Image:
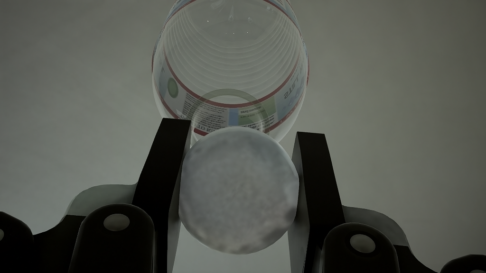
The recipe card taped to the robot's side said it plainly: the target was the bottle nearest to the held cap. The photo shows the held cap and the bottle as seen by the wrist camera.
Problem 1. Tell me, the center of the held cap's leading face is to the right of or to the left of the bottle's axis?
Right
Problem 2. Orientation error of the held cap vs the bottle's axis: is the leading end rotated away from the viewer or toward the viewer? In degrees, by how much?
Away, 24.3°
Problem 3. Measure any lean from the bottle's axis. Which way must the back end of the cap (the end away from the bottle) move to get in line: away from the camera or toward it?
Away from the camera
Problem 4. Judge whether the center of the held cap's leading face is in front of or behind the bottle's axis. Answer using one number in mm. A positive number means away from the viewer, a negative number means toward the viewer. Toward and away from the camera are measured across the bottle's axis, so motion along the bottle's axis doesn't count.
-9.5
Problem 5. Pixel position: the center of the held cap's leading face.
[236, 185]
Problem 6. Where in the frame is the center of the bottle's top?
[226, 143]
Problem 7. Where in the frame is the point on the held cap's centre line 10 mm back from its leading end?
[237, 193]
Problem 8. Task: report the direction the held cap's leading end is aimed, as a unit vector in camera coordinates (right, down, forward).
[-0.03, -0.09, 1.00]
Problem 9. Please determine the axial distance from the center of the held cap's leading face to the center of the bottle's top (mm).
36.2 mm
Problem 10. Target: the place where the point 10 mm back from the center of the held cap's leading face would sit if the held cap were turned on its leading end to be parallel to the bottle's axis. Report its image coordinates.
[236, 211]
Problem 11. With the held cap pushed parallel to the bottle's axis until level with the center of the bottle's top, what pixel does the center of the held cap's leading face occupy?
[238, 116]
